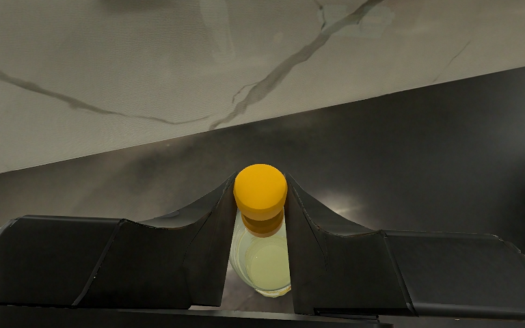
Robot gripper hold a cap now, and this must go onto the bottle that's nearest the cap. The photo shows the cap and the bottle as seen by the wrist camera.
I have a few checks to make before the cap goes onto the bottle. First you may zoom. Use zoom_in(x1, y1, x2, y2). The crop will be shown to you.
zoom_in(200, 150, 300, 250)
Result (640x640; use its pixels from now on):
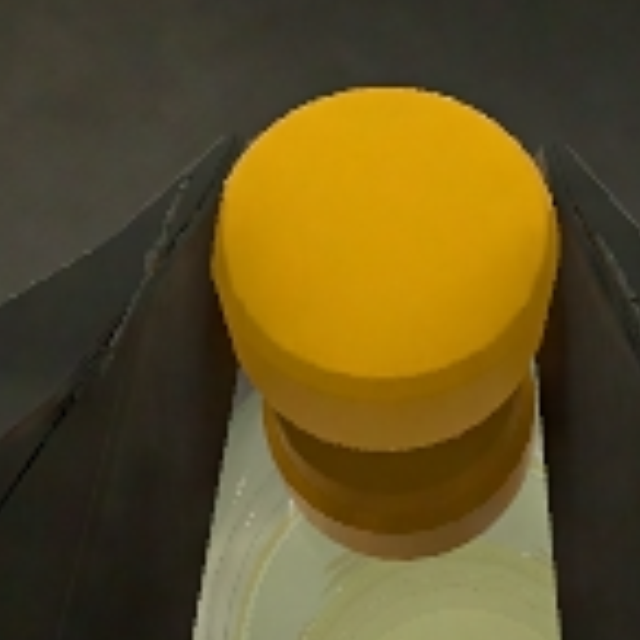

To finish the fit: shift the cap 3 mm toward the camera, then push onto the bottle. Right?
No. Swing the cap's rear end 3.0° left and 3.3° away from the camera, pivoting on its bottom. Then make that move, and slide it straight on.

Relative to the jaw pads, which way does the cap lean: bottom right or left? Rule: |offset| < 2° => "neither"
neither

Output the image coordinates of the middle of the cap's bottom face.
(386, 294)

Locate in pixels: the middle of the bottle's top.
(394, 370)

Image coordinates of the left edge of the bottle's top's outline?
(269, 391)

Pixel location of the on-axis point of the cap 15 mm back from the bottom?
(384, 227)

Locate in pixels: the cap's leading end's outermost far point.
(364, 158)

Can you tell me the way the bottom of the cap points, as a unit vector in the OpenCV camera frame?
[0.01, 0.55, 0.84]

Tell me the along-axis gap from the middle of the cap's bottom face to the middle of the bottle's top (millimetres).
11 mm

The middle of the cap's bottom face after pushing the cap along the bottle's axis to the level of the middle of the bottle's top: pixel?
(394, 341)

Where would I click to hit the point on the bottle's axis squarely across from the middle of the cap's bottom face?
(386, 324)

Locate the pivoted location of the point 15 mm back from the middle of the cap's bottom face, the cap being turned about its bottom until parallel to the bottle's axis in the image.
(374, 221)

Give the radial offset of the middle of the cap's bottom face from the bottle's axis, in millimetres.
3 mm

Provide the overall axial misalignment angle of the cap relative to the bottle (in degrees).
4.4°
